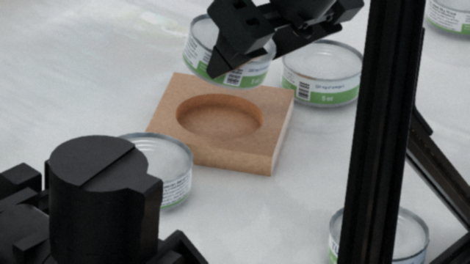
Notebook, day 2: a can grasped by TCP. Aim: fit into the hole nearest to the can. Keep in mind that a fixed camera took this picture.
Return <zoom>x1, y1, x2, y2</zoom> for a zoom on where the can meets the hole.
<zoom>140, 10, 310, 180</zoom>
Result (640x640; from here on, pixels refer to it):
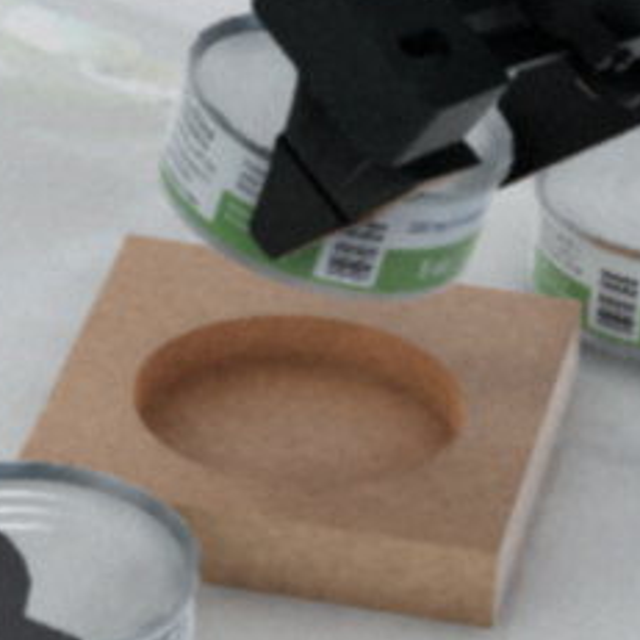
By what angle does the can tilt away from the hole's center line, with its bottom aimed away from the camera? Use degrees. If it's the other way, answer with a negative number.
0
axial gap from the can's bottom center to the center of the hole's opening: 44 mm
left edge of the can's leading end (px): (158, 174)
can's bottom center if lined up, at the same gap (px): (308, 248)
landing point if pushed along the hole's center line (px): (301, 366)
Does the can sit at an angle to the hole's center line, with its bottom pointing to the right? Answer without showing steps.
no
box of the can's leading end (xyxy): [158, 131, 462, 307]
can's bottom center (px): (310, 217)
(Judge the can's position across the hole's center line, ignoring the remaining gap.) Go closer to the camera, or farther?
Closer.
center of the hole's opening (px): (299, 398)
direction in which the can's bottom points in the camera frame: [-0.30, 0.81, 0.50]
